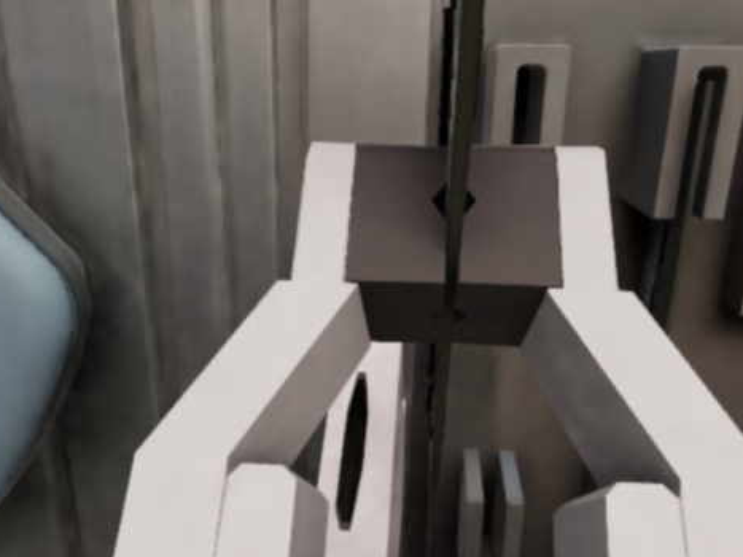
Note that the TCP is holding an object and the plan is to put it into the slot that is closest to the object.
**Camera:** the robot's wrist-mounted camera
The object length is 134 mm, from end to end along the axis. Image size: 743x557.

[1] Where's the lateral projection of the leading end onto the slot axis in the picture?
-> x=353, y=442

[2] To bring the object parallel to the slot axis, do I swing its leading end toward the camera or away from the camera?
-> Toward

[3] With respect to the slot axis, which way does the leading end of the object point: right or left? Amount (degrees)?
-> 0°

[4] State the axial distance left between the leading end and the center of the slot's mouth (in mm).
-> 1.0

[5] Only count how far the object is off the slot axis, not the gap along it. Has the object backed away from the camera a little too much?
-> Yes

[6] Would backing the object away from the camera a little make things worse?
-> Yes

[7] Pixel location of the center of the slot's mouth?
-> x=353, y=445

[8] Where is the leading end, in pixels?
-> x=433, y=435

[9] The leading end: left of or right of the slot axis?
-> Right

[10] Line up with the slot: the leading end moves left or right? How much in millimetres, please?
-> 16.3 mm left

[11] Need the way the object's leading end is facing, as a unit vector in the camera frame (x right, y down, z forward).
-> [0.03, 0.59, 0.81]
